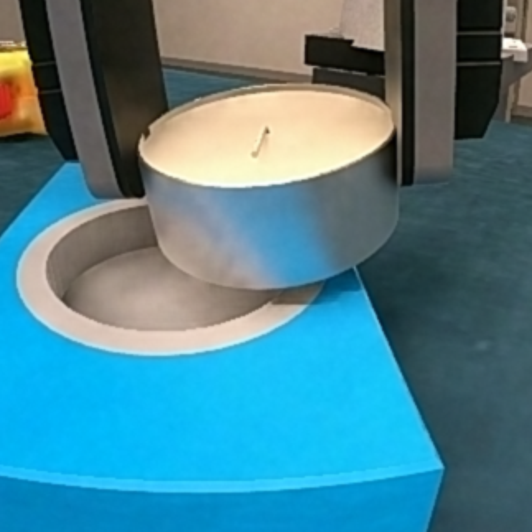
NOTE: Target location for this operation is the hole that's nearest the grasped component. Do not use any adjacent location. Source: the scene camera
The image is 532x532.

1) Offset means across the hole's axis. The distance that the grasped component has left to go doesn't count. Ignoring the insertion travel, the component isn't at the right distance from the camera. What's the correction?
Bring it closer to the camera.

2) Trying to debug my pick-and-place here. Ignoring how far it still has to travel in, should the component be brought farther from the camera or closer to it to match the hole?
Closer

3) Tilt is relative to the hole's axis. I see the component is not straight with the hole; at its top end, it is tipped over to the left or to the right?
It is tipped to the left.

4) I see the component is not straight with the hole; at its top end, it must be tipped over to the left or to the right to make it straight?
It must be tipped to the right.

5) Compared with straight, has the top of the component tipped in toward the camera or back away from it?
It has tipped 5.7 degrees in toward the camera.

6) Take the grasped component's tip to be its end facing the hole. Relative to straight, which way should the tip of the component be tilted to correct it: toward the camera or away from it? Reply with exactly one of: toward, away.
toward
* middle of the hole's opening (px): (171, 253)
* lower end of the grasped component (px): (276, 212)
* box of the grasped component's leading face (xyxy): [157, 160, 398, 291]
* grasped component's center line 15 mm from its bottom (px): (265, 123)
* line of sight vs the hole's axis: 61.4 degrees
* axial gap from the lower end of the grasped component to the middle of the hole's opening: 5.5 mm
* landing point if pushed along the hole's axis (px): (276, 244)
